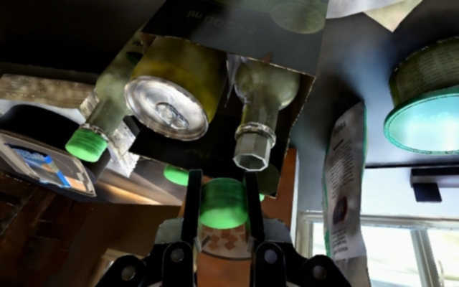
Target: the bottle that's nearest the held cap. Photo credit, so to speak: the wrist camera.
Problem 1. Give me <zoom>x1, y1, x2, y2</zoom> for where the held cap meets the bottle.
<zoom>190, 90, 320, 220</zoom>
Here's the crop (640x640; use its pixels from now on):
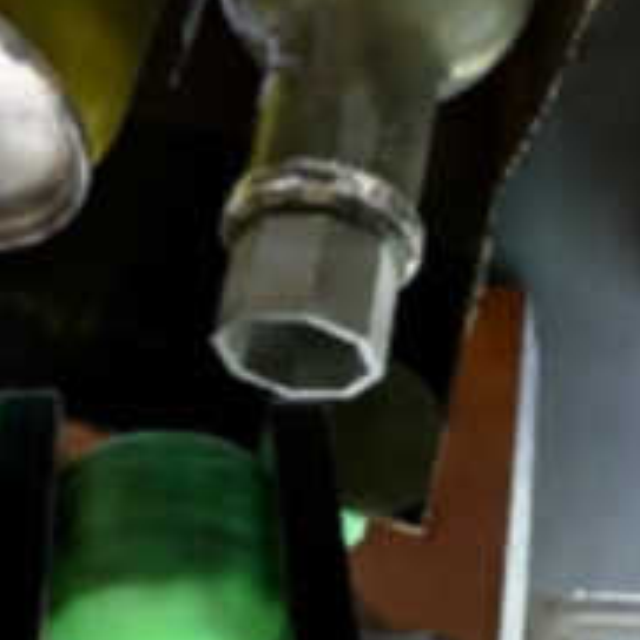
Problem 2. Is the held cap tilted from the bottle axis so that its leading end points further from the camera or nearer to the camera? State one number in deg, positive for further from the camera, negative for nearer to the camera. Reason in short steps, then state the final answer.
If it were straight, the held cap would be seen about 69° from end-on
It's seen about 58° from end-on
Its tail end leans 69 - 58 = 11° nearer to the camera, so its leading end points further from the camera
Answer: +11
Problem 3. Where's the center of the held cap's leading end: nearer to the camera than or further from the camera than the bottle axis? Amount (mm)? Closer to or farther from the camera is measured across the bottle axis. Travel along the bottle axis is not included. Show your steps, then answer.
Leading end at [162, 489], bottle at [296, 358]
Gap along the axis ≈ 19.0 mm
Pushed straight on, it lands at [200, 344]
Its miss has a component of 8.1 px further from the camera
Scale that way ≈ 3.96 px/mm
Offset = 8.1 / 3.96 = 2.0 mm
Answer: Further, 2.0 mm
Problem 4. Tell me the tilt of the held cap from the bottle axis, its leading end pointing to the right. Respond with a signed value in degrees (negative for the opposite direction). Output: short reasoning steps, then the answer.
Leading end at [162, 489]
10 mm back along its center line: [163, 571]
If it were straight, that would be at [140, 575]
The difference has a component of 21.6 px to the right
At about 9.41 px/mm, that's 21.6 / 9.41 = 2.3 mm
Its tail end leans asin(2.3 / 10) = 13° that way, so its leading end points to the left
Answer: -13
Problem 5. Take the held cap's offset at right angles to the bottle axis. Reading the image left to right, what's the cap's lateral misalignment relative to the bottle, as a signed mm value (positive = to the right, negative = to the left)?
-11.5 mm
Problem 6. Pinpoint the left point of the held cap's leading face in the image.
[47, 484]
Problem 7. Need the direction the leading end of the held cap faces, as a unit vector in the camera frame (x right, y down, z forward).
[-0.02, -0.73, 0.68]
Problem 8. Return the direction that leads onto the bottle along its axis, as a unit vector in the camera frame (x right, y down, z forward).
[0.22, -0.82, 0.53]
